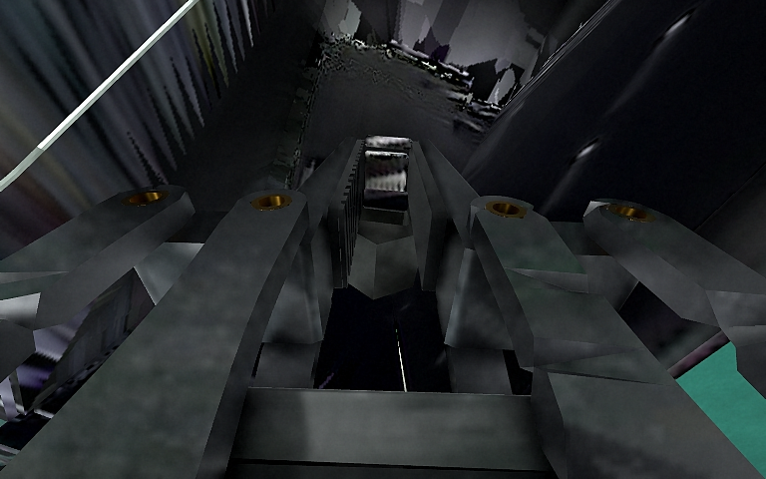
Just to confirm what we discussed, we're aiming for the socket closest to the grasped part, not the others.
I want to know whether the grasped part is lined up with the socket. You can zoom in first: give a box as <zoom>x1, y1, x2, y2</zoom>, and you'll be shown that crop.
<zoom>340, 130, 480, 270</zoom>
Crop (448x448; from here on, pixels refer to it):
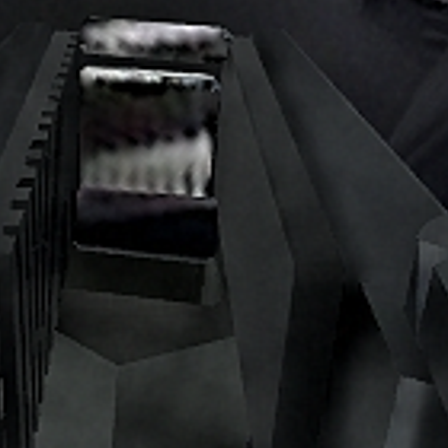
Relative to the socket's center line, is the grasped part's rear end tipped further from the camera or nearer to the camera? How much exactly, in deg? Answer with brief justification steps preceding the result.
If it were straight, the grasped part would be seen about 53° from end-on
It's seen about 70° from end-on
Its rear end leans 70 - 53 = 17° further from the camera, so its leading end points nearer to the camera
Answer: 17° further
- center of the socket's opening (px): [138, 260]
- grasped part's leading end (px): [140, 247]
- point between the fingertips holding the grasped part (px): [149, 119]
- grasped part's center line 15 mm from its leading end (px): [150, 134]
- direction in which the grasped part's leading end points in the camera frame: [-0.08, 0.89, 0.45]
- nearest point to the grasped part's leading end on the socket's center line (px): [139, 245]
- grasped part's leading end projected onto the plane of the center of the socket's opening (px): [139, 262]
